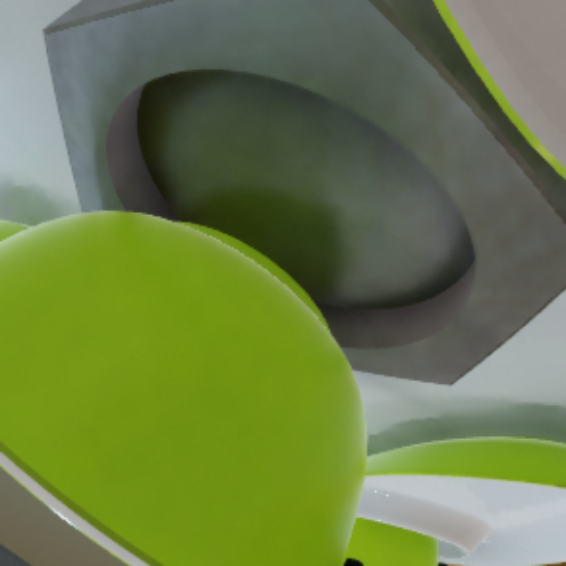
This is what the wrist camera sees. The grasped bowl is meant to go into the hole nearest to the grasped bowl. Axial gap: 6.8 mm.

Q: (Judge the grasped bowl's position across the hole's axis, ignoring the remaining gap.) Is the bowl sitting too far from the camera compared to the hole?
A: Yes
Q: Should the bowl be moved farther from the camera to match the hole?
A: No
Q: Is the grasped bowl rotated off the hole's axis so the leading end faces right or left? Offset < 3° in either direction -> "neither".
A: right
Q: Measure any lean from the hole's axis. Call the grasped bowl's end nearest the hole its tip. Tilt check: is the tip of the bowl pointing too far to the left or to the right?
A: right
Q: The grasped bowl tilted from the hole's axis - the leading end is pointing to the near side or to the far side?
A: far side
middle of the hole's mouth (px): (272, 240)
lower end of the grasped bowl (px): (227, 312)
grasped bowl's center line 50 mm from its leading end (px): (108, 462)
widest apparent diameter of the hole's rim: 399 px
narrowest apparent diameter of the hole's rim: 231 px
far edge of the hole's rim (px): (232, 310)
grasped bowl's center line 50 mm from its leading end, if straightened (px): (127, 477)
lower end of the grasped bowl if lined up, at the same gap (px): (259, 264)
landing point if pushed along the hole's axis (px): (238, 292)
